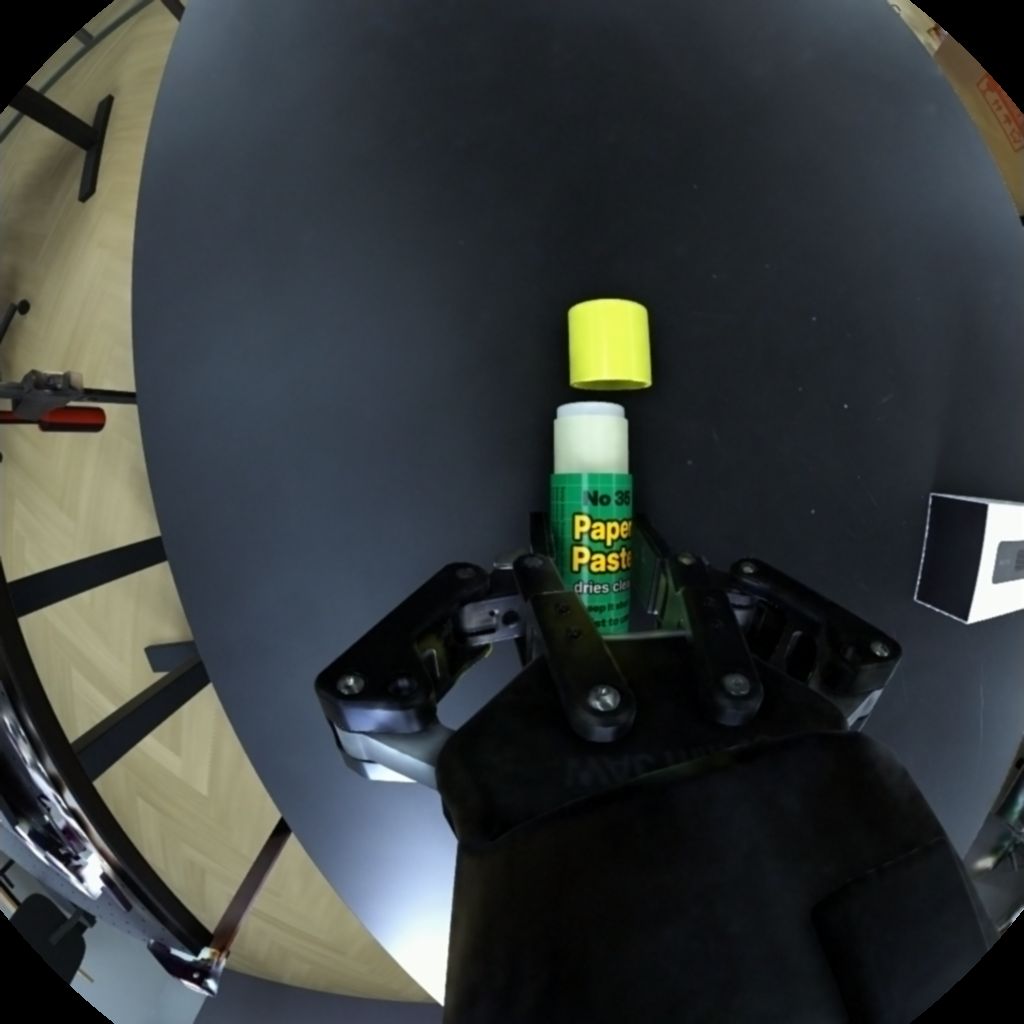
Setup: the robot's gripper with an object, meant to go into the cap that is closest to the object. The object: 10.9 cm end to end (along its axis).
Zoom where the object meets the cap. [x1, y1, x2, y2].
[440, 360, 750, 670]
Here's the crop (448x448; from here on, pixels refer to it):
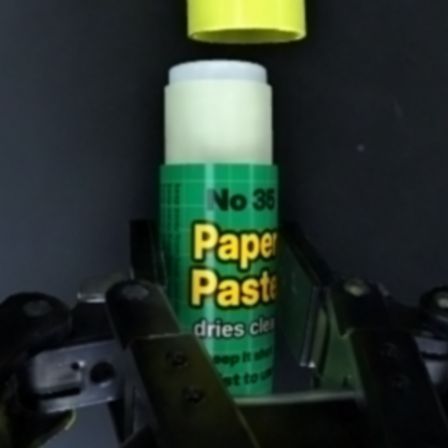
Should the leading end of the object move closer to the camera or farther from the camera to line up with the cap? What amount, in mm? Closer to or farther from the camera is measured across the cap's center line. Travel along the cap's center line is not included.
Hard to tell from this view: somewhere between 7.0 mm closer and 4.0 mm farther. I'd look again from closer, or from another side.
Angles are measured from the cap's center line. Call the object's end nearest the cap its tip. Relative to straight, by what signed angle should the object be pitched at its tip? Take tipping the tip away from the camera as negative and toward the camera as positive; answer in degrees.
+5°
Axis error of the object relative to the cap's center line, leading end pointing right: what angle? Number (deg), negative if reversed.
0
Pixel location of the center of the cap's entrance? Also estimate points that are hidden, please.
(246, 36)
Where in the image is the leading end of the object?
(217, 69)
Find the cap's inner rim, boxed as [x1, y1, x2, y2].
[193, 28, 300, 43]
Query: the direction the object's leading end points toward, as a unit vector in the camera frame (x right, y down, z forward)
[0.00, -1.00, -0.05]
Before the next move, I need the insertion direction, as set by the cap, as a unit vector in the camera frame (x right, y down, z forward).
[-0.02, -0.99, -0.14]
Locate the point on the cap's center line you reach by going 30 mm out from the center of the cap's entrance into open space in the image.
(248, 152)
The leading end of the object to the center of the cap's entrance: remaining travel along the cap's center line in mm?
8.7 mm
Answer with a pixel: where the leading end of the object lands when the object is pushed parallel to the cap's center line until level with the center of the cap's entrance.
(216, 35)
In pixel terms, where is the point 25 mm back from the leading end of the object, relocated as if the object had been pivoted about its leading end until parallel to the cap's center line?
(218, 166)
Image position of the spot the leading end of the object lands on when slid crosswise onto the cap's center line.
(247, 69)
